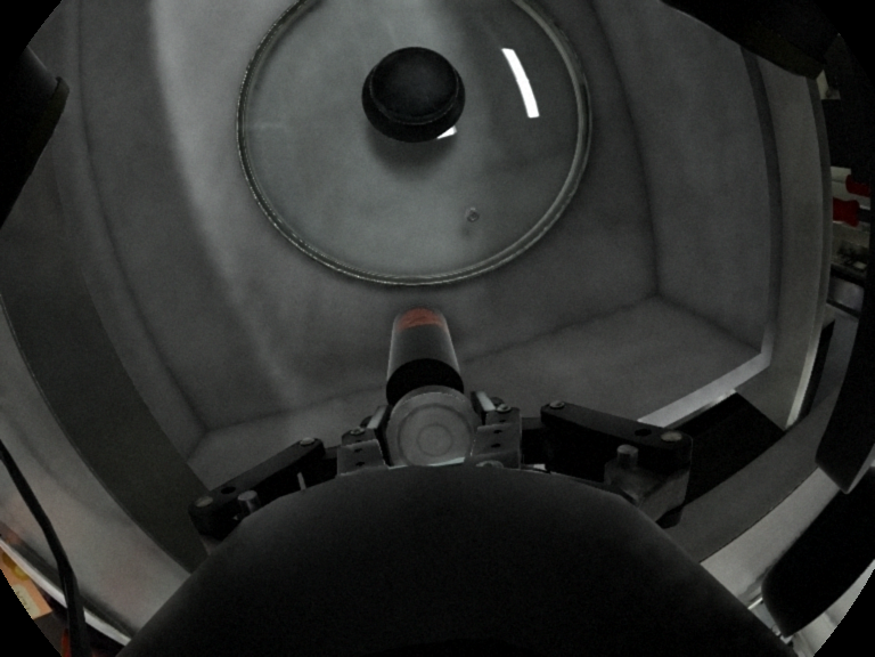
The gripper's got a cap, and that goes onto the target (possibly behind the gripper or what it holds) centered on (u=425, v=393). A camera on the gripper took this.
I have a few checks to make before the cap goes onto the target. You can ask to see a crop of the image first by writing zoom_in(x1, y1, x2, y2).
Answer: zoom_in(360, 330, 540, 510)
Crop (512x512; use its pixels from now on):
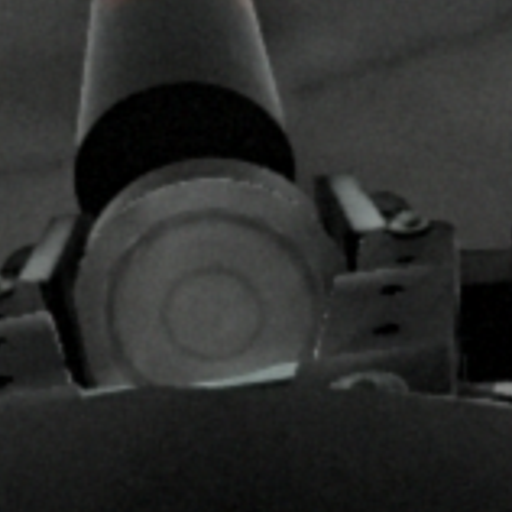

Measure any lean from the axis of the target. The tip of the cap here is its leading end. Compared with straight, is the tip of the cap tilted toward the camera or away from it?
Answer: The tip is tilted 19° away from the camera.

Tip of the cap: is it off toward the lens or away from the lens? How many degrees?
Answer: Away from the lens, 19°
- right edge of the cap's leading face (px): (341, 270)
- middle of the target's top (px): (185, 181)
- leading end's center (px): (211, 283)
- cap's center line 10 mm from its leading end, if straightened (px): (216, 326)
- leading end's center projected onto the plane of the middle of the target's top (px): (200, 181)
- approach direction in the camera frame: [-0.08, -0.38, 0.92]

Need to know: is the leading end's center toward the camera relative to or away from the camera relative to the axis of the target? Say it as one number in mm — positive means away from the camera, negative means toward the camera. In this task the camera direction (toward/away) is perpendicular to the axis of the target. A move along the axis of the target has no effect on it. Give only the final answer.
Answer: 0
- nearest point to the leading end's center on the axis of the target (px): (193, 283)
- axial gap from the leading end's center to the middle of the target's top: 29 mm
